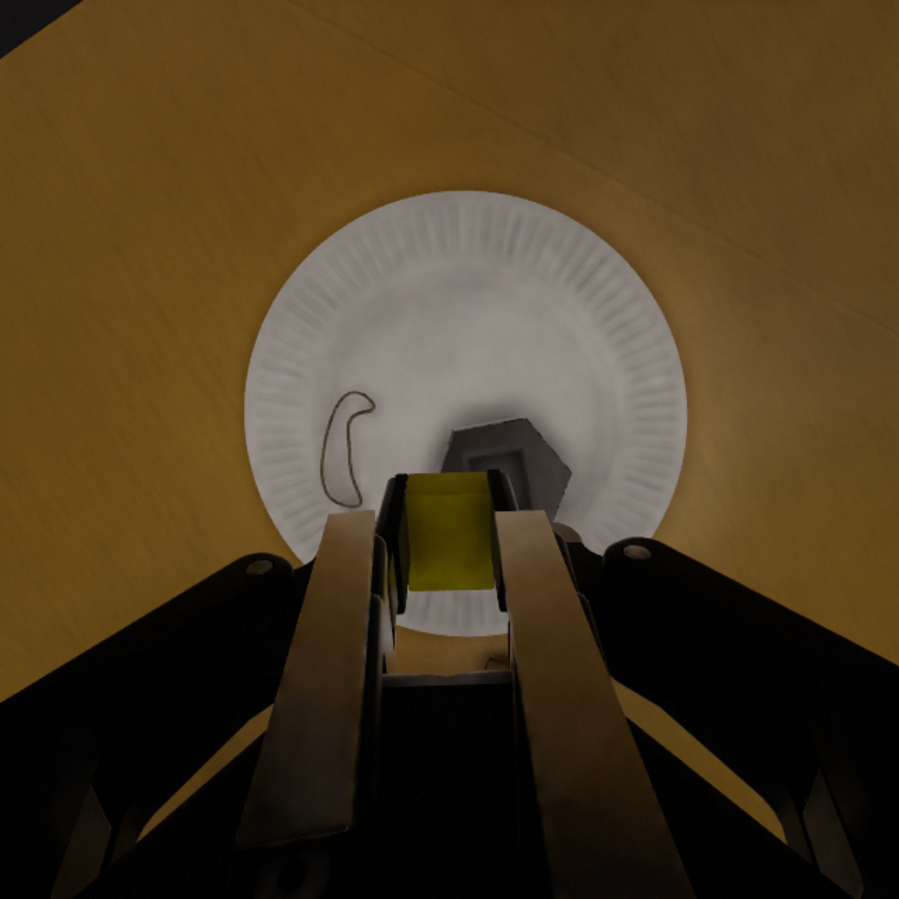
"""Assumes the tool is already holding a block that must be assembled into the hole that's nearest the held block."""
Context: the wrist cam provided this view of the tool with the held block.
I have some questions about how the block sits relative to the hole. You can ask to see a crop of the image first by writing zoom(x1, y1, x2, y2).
zoom(320, 290, 640, 610)
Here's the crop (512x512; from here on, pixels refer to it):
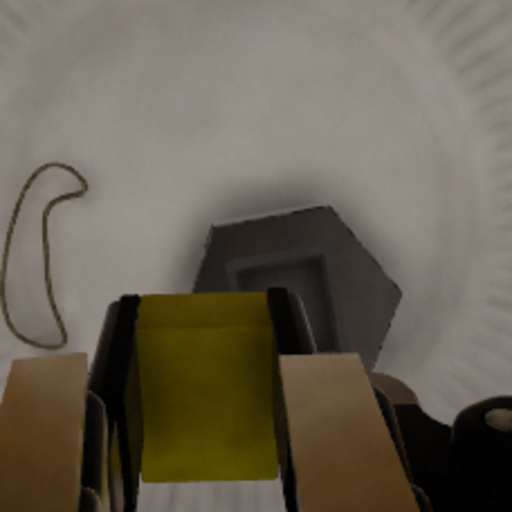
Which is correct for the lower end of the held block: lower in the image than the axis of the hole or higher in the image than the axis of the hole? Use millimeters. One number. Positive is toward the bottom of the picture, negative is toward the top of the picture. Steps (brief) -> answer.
Leading end at [207, 364], hole at [288, 314]
Gap along the axis ≈ 78.7 mm
Pushed straight in, it lands at [204, 295]
Its miss has a component of 19.1 px toward the top of the picture
Scale that way ≈ 3.07 px/mm
Offset = 19.1 / 3.07 = 6.2 mm
=> -6.2
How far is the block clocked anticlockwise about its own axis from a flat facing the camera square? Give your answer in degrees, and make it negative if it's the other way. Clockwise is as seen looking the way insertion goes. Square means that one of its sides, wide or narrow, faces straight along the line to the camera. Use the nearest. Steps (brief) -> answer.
Across its leading end, its midline runs from [143, 365] to [270, 362]
Square to the camera, that would run from [143, 365] to [270, 363]
So it's rolled about 0°
=> 0
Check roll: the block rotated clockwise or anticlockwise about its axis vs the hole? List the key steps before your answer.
Across its leading end, its midline runs from [143, 365] to [270, 362]
Matched to the hole, that would run from [145, 374] to [269, 353]
So it's rolled about 9° clockwise
=> clockwise
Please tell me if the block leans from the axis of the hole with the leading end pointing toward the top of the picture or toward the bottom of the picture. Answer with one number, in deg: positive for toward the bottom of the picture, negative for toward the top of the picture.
-12
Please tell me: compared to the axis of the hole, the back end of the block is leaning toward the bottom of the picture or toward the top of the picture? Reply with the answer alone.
down
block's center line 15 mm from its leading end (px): [207, 402]
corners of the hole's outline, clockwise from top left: [235, 270], [324, 253], [341, 358], [254, 374]
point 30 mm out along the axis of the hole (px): [302, 336]
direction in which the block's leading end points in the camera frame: [-0.01, -0.33, 0.94]
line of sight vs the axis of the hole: 14°
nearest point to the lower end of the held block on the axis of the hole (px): [337, 393]
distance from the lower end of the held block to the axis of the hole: 27.8 mm
